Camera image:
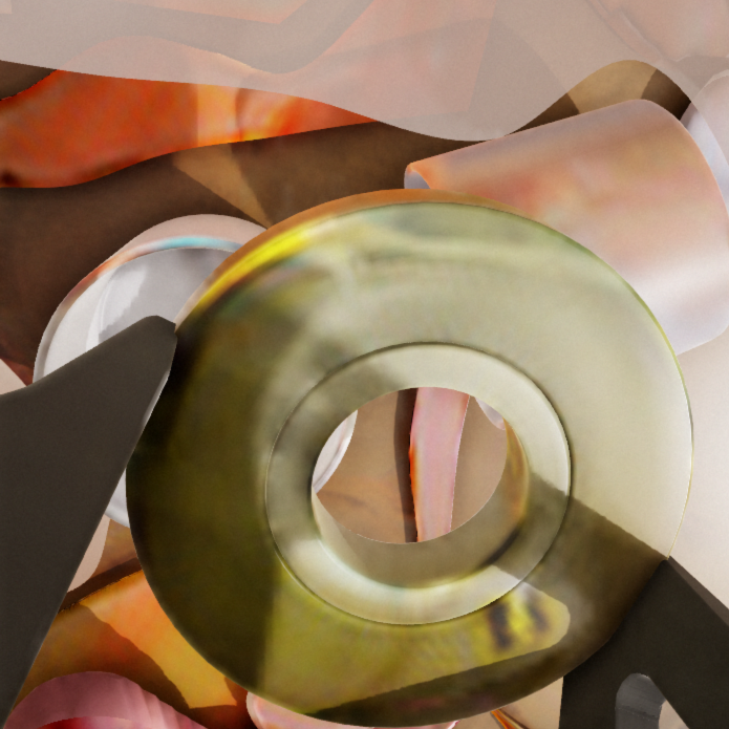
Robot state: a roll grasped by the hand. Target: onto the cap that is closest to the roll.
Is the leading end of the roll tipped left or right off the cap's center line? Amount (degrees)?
Right, 0.6°
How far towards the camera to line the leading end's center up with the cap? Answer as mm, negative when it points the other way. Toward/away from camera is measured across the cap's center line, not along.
-0.6
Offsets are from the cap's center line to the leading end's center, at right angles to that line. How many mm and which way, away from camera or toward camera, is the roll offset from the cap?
0.6 mm toward the camera.
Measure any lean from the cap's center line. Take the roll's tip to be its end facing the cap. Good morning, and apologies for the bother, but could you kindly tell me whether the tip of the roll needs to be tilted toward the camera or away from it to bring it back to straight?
Away
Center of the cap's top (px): [200, 397]
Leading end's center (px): [407, 452]
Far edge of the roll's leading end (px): [423, 672]
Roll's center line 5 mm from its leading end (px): [414, 471]
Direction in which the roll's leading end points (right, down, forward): [-0.14, -0.31, 0.94]
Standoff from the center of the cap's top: 29.3 mm
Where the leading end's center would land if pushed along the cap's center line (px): [375, 373]
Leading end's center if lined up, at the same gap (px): [185, 485]
